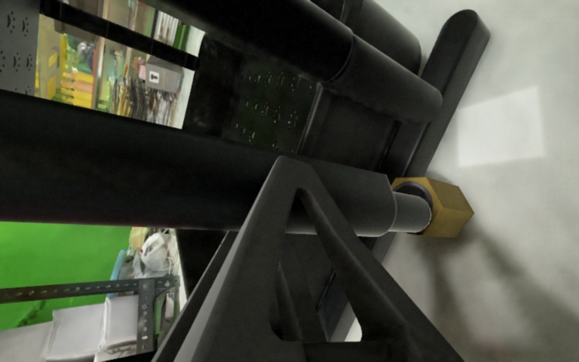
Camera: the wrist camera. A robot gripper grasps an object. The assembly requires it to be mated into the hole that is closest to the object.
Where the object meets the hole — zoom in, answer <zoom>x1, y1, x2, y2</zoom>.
<zoom>320, 130, 480, 290</zoom>
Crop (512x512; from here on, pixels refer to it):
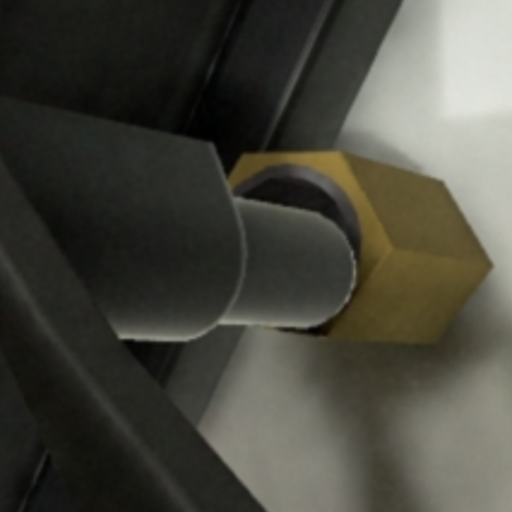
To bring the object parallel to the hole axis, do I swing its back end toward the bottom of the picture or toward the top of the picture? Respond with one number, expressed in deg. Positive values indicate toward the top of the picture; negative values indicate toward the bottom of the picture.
1
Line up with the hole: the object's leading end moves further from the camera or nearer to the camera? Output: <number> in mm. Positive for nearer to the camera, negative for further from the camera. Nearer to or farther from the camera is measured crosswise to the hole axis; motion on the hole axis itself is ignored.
-9.6
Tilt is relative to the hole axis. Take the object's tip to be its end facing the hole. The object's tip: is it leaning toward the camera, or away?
toward
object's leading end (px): [300, 268]
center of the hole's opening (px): [281, 239]
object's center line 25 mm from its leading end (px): [208, 257]
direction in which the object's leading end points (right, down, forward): [0.86, 0.14, 0.48]
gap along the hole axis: 8.8 mm
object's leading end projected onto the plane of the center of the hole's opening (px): [325, 271]
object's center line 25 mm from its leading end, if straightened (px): [217, 257]
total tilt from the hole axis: 4°
